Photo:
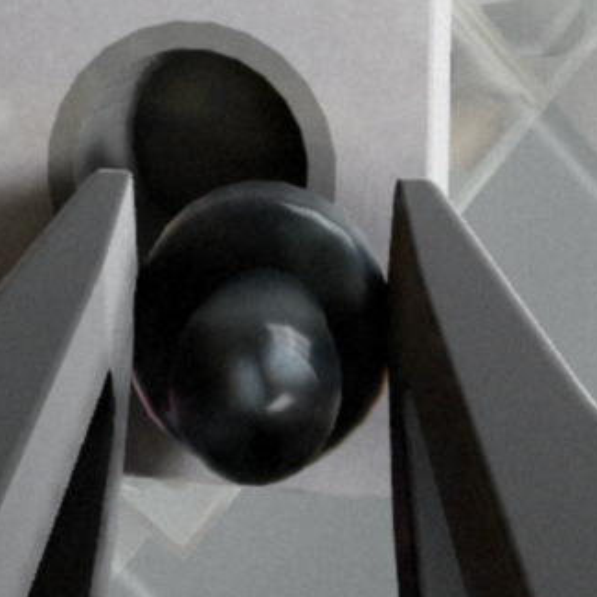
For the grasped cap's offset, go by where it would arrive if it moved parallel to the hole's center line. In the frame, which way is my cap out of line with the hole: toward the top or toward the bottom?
bottom
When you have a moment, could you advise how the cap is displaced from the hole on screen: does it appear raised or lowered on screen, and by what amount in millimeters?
Lowered, 10.9 mm
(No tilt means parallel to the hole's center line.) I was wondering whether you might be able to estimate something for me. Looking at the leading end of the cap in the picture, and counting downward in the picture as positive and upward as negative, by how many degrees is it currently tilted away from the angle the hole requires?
+3°
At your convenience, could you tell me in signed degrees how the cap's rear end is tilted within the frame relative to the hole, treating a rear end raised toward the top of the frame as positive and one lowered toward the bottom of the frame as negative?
+3°
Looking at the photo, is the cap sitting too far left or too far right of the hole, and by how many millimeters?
Too far right, 7.8 mm
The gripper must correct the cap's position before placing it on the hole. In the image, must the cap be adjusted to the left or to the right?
To the left
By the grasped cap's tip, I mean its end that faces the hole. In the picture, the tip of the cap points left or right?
left
